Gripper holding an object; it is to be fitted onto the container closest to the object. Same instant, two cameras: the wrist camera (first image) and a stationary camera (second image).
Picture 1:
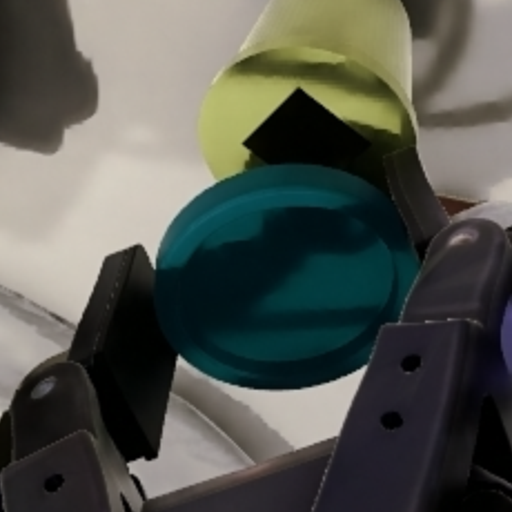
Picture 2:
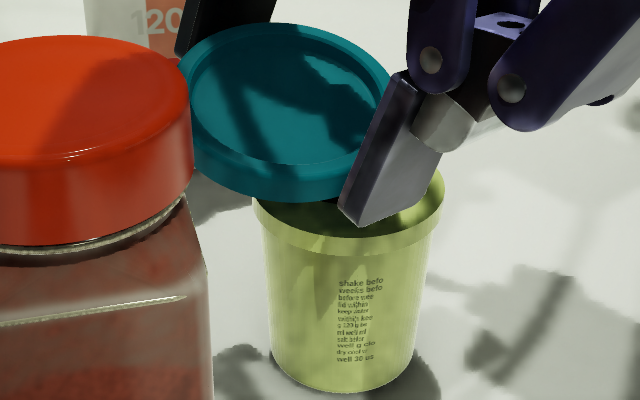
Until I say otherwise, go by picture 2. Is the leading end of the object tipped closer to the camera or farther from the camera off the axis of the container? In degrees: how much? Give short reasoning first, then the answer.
Leading end at (283, 118)
10 mm back along its center line: (288, 84)
If it were straight, that would be at (283, 77)
The difference has a component of 5.1 px closer to the camera
At about 2.1 px/mm, that's 5.1 / 2.1 = 2.4 mm
Its rear end leans asin(2.4 / 10) = 14° that way, so its leading end points farther from the camera
So: 14° farther

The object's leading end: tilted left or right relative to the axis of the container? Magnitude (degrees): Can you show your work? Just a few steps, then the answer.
Leading end at (283, 118)
10 mm back along its center line: (288, 84)
If it were straight, that would be at (283, 77)
The difference has a component of 5.1 px right
At about 4.64 px/mm, that's 5.1 / 4.64 = 1.1 mm
Its rear end leans asin(1.1 / 10) = 6° that way, so its leading end points left
So: 6° left

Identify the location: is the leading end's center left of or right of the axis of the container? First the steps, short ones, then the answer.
Leading end at (283, 118), container at (348, 182)
Gap along the axis ≈ 19.9 mm
Pushed straight on, it lands at (283, 193)
Its miss has a component of 64.3 px left
Scale that way ≈ 4.26 px/mm
Offset = 64.3 / 4.26 = 15.1 mm
So: left

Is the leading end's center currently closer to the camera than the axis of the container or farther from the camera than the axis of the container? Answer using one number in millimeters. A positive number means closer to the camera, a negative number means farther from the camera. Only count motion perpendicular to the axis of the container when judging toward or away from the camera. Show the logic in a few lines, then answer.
Picture 2: leading end at (283, 118), container at (348, 182)
Picture 1: leading end at (285, 270), container at (305, 144)
Let g be the gap along the axis, d the offset away from picture 2's camera, and s the offset to the right in picture 2
s ≈ -15.1 mm
In picture 2 it looks 13.7 mm out along the axis: 0.85 g + 0.53 d + 0.02 s = 13.7
In picture 1 it looks 2.9 mm across the axis (right is positive): -0.99 d + 0.17 s = 2.9
Solving: g = 19.9 mm, d = -5.5 mm
So: 5.5
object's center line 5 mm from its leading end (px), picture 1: (288, 288)
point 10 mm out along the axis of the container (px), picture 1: (297, 173)
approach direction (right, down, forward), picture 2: [-0.02, 0.84, 0.55]
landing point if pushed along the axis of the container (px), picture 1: (302, 205)

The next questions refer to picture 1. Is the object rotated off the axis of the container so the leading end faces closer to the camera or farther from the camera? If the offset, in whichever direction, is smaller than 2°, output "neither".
farther

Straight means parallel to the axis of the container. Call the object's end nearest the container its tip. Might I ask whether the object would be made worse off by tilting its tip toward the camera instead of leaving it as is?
No
